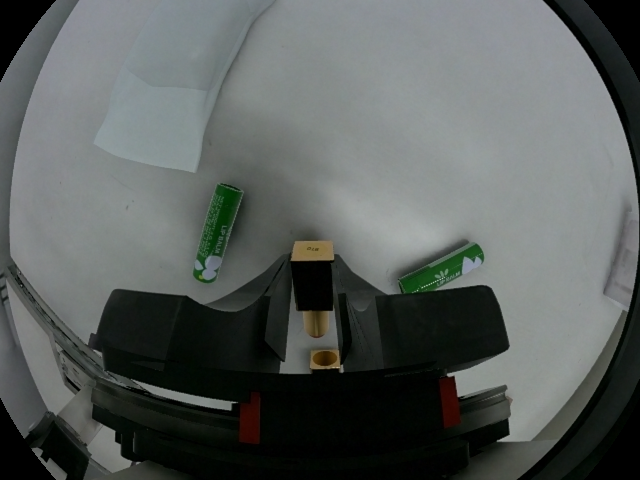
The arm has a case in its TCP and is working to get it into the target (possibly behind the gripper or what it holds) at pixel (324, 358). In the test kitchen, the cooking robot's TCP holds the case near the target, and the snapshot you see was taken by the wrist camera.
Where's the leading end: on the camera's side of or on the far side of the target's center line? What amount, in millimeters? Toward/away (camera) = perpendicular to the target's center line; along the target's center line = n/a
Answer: 2.7 mm to the camera's side
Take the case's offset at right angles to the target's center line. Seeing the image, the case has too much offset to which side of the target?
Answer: The left
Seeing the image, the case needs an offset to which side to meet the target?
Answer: The right
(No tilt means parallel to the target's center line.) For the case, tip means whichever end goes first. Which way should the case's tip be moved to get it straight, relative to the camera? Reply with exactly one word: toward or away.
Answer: toward
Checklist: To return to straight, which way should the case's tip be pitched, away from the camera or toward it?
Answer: The tip should be pitched 15° toward the camera.
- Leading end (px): [316, 332]
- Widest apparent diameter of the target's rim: 25 px
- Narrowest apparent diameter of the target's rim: 15 px
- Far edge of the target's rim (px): [324, 350]
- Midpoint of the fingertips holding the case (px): [313, 251]
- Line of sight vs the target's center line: 50 degrees
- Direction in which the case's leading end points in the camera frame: [0.03, 0.89, 0.45]
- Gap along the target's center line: 27.3 mm
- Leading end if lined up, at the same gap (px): [323, 329]
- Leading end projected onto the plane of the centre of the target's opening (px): [318, 360]
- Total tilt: 15 degrees
